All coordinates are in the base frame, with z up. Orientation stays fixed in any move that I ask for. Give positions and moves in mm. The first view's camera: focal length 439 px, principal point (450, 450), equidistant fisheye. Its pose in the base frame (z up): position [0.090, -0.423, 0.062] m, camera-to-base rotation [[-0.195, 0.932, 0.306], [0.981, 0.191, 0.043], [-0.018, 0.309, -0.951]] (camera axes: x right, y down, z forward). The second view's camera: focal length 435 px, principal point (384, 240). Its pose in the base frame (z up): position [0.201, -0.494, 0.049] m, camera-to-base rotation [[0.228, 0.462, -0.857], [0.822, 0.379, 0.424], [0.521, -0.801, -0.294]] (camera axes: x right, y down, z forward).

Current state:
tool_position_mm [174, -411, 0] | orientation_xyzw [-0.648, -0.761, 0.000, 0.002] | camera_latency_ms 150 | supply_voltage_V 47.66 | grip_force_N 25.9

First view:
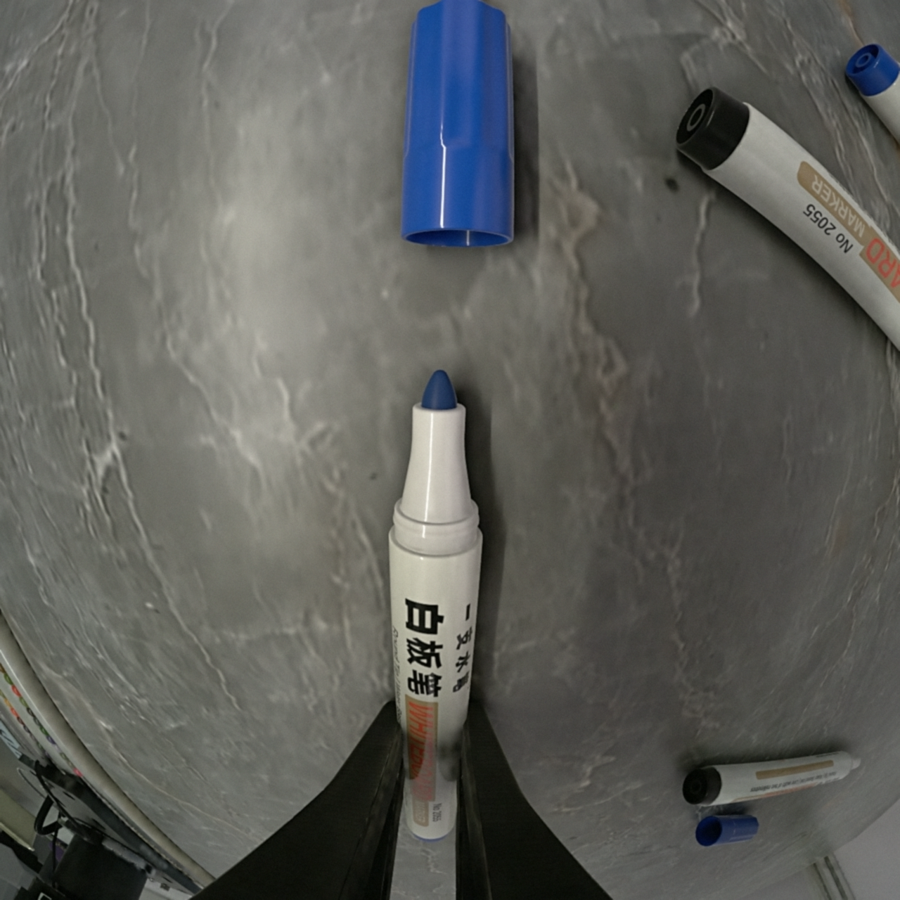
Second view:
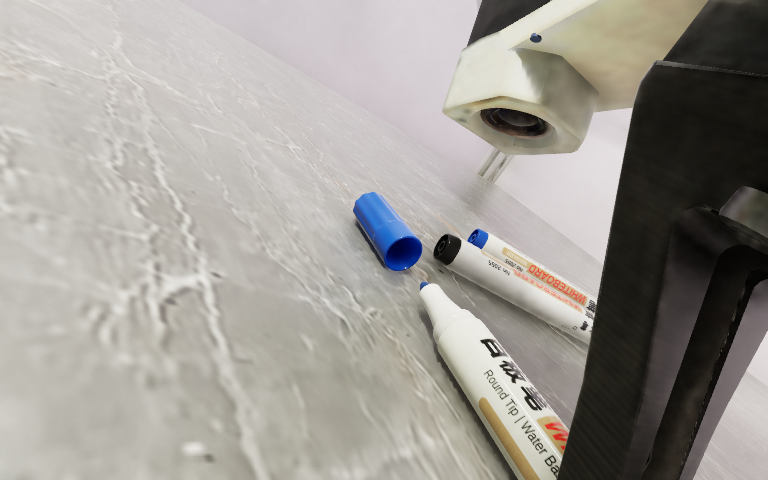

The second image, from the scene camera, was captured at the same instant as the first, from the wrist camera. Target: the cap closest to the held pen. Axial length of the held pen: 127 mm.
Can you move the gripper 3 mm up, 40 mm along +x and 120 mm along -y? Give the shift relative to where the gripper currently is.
[40, -120, 3]
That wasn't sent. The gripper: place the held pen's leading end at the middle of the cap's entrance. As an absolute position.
[157, -412, 0]
